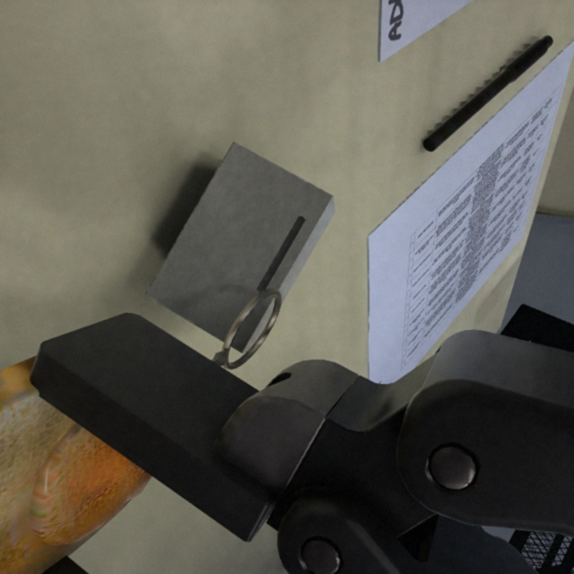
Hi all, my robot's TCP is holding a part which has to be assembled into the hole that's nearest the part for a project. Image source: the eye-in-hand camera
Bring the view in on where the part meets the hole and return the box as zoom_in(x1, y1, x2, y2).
zoom_in(80, 190, 400, 510)
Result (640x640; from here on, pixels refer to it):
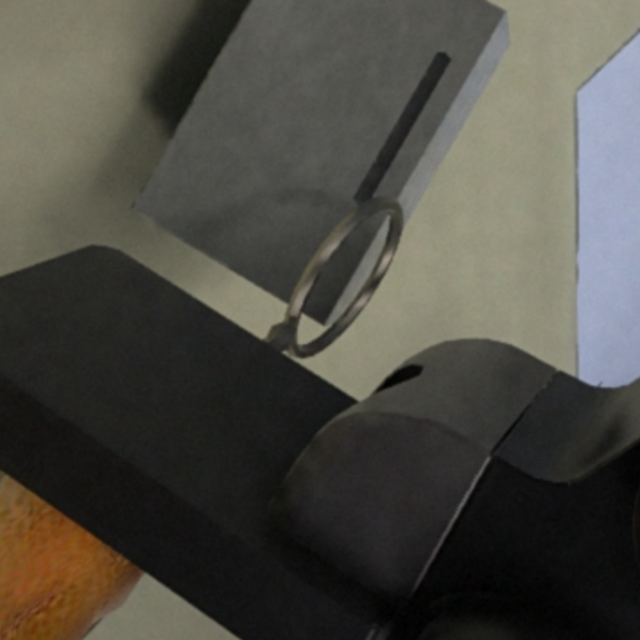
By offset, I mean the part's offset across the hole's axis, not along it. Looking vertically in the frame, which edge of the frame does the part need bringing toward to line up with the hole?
The top edge
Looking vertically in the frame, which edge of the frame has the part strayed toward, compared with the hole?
The bottom edge
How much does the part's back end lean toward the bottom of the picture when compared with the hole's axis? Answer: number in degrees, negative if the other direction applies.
13.8
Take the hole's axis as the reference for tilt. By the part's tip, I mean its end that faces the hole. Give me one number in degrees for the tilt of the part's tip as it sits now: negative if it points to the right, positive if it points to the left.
-20.7°
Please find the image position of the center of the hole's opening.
[402, 129]
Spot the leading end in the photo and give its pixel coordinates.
[389, 255]
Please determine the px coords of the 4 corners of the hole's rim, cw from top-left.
[439, 48], [453, 56], [365, 209], [350, 201]
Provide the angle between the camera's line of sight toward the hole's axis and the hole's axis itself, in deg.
9.6
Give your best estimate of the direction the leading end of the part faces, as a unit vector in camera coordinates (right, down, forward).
[0.45, -0.19, 0.87]
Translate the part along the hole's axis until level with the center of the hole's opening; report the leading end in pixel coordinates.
[391, 255]
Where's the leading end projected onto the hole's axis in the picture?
[399, 126]
